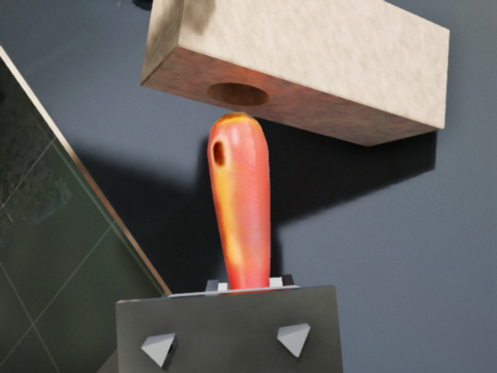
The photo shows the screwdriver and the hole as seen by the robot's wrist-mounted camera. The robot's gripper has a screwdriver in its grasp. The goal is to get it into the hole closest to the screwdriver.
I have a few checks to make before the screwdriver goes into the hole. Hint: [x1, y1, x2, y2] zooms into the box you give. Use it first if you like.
[50, 60, 340, 350]
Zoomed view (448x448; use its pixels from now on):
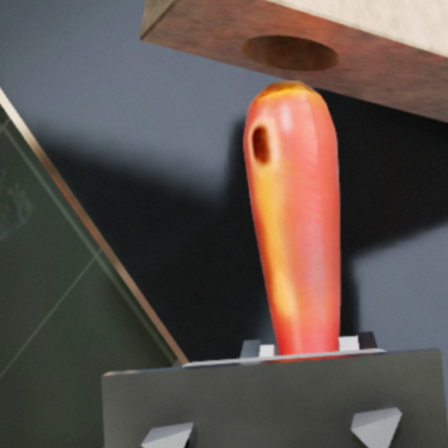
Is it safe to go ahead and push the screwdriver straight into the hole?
No. Swing the screwdriver's rear end 12 degrees left and 7 degrees toward the camera, pivoting on its leading end. Shift the screwdriver 0.7 mm toward the camera. Then slide it straight in.
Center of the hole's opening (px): (290, 54)
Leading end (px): (284, 84)
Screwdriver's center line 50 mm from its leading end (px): (305, 309)
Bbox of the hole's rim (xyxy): [240, 35, 339, 71]
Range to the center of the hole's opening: 17.0 cm
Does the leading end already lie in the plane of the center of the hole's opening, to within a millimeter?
No
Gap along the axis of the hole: 6.7 mm
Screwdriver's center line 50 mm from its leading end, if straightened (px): (256, 310)
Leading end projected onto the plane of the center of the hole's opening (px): (288, 55)
